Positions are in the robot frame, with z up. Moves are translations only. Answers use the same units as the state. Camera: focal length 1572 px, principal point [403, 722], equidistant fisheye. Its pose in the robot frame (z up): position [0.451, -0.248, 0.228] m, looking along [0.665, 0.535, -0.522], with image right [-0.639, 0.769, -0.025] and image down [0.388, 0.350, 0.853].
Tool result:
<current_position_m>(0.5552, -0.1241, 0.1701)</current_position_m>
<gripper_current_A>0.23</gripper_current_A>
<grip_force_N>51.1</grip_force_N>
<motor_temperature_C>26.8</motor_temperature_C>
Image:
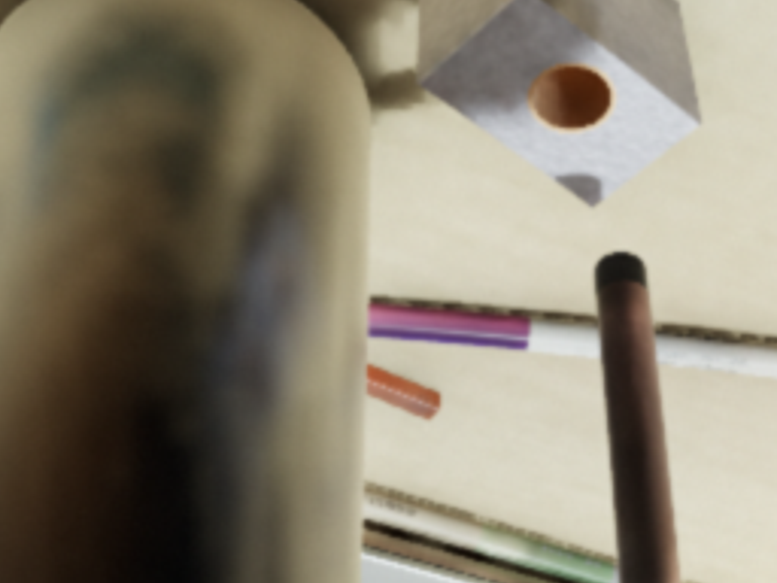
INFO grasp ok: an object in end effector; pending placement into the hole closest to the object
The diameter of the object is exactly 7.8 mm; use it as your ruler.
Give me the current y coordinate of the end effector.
-0.1241

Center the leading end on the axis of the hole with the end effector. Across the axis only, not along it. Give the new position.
(0.5465, -0.1410, 0.1701)

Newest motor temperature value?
26.8 C
